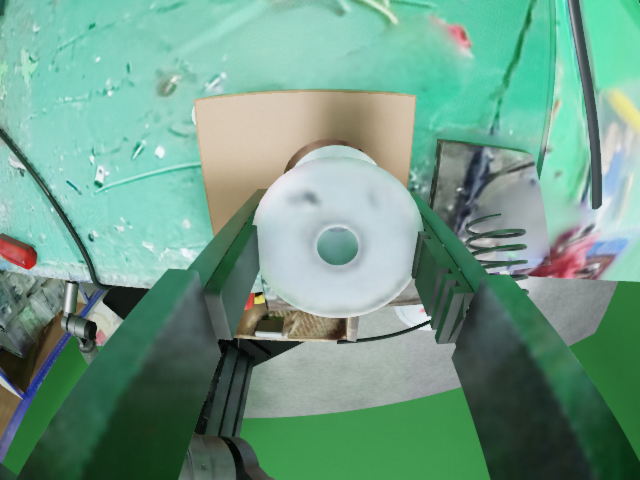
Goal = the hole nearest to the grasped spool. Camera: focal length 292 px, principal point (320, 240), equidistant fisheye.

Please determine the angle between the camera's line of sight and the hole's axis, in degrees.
20
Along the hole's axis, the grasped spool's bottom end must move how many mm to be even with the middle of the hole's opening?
12 mm
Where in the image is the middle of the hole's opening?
(330, 186)
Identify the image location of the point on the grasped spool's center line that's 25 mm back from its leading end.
(337, 210)
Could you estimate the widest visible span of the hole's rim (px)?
95
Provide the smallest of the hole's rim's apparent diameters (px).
89
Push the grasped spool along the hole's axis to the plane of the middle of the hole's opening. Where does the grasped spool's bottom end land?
(335, 185)
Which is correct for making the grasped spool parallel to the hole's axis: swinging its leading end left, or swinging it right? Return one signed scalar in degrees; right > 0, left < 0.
-1
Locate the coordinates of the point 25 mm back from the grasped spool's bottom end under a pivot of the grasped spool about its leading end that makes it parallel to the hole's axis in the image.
(339, 224)
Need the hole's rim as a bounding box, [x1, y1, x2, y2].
[282, 139, 377, 228]
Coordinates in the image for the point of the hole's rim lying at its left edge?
(282, 190)
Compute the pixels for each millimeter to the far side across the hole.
2.1
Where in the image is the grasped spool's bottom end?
(336, 196)
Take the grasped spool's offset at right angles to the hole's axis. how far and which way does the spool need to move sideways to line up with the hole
2 mm left
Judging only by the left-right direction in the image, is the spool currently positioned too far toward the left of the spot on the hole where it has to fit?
No
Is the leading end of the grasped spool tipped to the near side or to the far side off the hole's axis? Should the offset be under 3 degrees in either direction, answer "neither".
Far side
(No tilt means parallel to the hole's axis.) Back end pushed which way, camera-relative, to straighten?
Away from the camera.
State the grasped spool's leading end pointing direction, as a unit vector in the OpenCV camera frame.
[0.04, -0.34, 0.94]
